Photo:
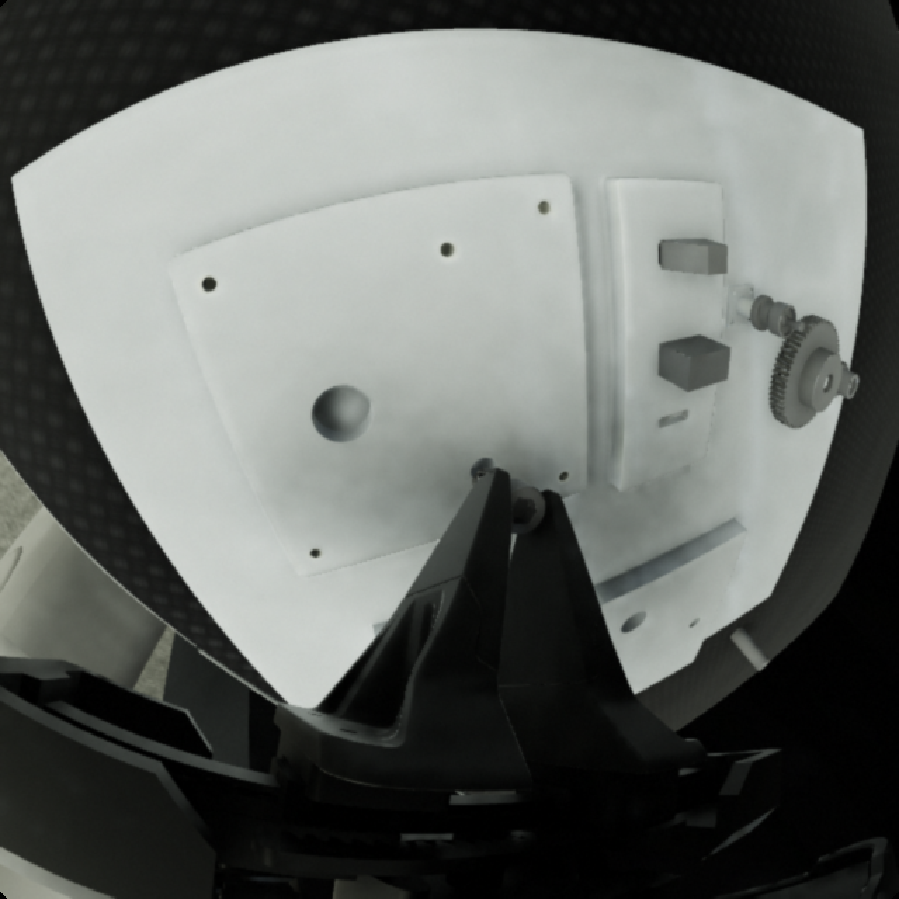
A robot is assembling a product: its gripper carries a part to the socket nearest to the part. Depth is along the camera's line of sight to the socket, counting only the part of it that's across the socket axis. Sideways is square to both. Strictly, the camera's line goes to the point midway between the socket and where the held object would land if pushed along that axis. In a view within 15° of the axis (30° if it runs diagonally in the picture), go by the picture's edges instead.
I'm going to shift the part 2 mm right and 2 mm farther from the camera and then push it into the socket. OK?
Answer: Not yet. Swing the part's back end 9° left and 13° farther from the camera, pivoting on its leading end. Then make that move, and slide it straight in.
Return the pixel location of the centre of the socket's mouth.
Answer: [484, 470]
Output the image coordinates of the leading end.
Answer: [484, 480]
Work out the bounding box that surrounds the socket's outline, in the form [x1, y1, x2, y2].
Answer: [471, 458, 496, 481]
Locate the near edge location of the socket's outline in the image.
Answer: [478, 460]
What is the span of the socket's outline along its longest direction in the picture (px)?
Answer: 27 px
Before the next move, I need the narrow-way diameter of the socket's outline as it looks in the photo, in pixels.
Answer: 22 px
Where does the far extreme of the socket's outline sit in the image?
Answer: [490, 479]
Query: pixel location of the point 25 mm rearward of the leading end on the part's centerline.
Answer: [518, 507]
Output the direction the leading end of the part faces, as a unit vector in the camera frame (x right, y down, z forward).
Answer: [-0.28, -0.22, 0.94]
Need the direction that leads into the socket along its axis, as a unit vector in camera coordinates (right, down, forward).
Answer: [-0.27, -0.47, 0.84]
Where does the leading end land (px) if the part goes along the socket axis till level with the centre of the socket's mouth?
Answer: [477, 468]
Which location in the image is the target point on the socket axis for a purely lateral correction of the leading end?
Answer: [491, 481]
